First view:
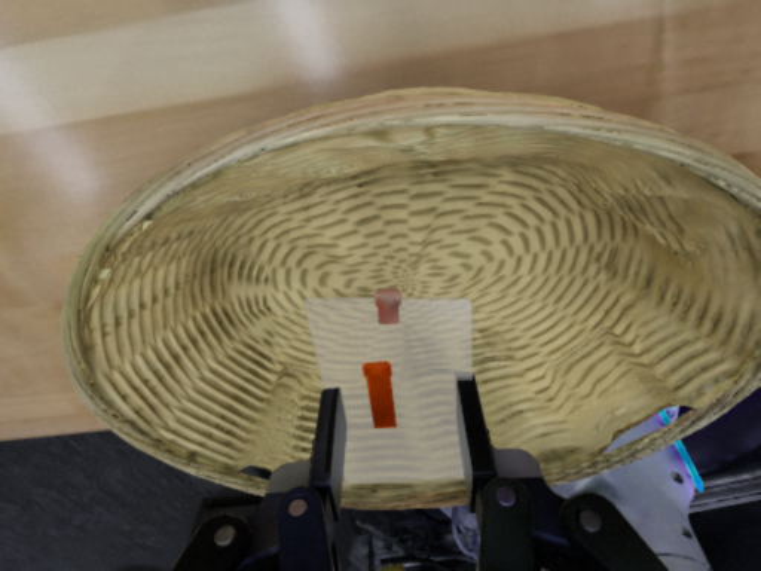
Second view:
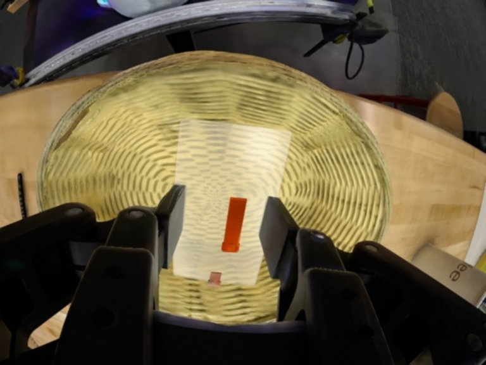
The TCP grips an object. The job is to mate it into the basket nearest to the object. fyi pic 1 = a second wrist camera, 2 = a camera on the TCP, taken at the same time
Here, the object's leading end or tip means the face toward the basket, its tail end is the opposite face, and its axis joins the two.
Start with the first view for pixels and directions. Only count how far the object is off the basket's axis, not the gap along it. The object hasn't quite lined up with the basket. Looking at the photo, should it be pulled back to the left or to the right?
It should be pulled back to the right.

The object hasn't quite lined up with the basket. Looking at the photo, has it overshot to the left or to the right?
It has overshot to the left.

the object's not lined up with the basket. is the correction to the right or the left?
to the right

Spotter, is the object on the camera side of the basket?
No

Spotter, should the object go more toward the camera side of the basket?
Yes

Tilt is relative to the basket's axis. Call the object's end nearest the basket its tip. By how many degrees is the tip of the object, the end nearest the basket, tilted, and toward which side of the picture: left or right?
2° to the right

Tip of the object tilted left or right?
Right

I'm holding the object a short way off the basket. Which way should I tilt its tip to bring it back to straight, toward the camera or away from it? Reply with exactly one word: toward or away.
toward

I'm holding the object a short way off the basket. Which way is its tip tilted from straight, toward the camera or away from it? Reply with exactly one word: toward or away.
away
